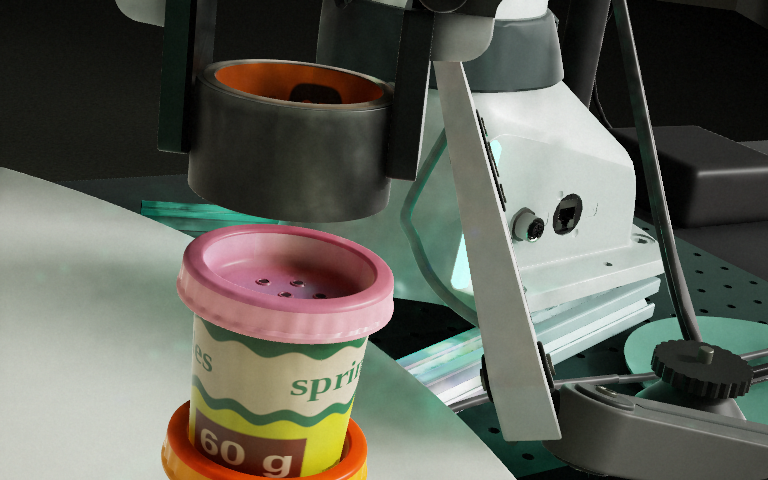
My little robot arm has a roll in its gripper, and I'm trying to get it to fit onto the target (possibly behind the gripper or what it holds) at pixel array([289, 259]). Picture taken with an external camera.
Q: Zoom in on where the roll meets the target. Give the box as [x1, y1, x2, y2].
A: [70, 10, 480, 420]
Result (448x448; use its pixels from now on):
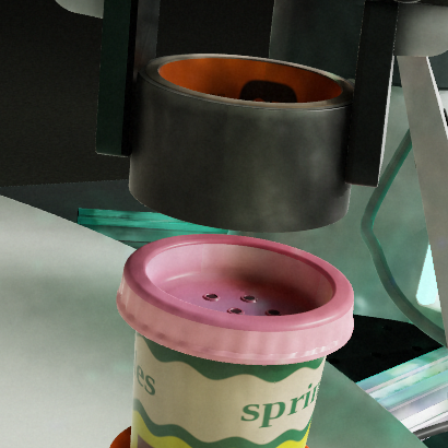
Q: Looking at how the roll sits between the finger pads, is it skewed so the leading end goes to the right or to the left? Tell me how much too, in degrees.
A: 0°
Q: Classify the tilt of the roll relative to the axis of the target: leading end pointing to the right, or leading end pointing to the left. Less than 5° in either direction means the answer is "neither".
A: neither
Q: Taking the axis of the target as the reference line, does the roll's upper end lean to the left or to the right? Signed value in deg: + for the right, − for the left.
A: -1
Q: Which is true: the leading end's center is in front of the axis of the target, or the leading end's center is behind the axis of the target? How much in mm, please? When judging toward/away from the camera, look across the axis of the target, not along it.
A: In front, 1 mm
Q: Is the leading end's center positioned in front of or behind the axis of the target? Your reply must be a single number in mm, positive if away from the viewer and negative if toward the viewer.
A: -1
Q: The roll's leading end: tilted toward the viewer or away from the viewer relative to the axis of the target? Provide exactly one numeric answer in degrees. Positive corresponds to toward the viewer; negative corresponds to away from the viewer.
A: 1
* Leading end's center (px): (239, 196)
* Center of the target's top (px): (239, 272)
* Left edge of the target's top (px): (124, 258)
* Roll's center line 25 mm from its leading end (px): (250, 80)
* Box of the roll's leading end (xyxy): [128, 163, 347, 234]
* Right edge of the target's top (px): (354, 286)
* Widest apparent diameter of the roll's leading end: 220 px
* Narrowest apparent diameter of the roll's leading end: 68 px
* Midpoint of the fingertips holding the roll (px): (242, 168)
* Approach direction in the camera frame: [-0.14, 0.93, 0.34]
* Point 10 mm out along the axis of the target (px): (245, 229)
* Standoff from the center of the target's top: 17 mm
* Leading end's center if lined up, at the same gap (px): (249, 196)
